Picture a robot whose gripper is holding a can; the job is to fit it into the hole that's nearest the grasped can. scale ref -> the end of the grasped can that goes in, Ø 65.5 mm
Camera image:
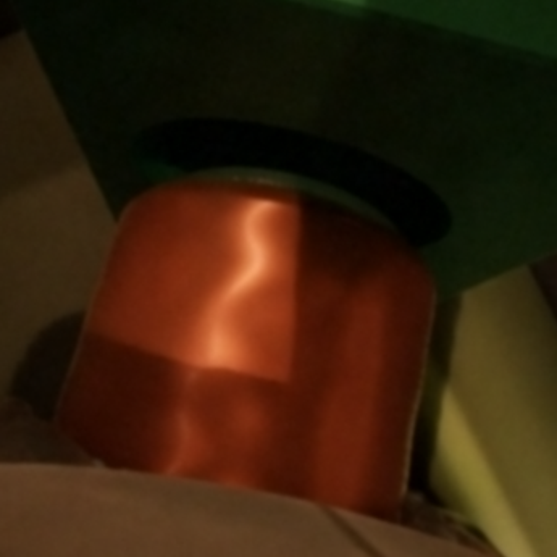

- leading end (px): [283, 221]
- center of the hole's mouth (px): [286, 196]
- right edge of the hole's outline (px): [445, 237]
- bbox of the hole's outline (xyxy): [131, 118, 452, 251]
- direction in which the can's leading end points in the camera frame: [0.25, -0.92, 0.31]
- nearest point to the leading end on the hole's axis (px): [280, 216]
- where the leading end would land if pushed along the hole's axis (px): [288, 201]
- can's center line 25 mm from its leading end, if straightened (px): [253, 336]
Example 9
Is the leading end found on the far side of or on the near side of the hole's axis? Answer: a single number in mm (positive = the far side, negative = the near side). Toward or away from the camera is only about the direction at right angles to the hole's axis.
+3
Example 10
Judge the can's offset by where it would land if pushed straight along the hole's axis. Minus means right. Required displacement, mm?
1 mm
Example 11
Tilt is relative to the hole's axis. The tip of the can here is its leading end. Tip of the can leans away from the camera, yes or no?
Yes
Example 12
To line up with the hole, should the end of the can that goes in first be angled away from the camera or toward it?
toward
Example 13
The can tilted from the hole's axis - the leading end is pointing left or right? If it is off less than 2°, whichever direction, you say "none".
none
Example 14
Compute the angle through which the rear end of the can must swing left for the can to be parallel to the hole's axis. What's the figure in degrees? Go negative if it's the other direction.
+1
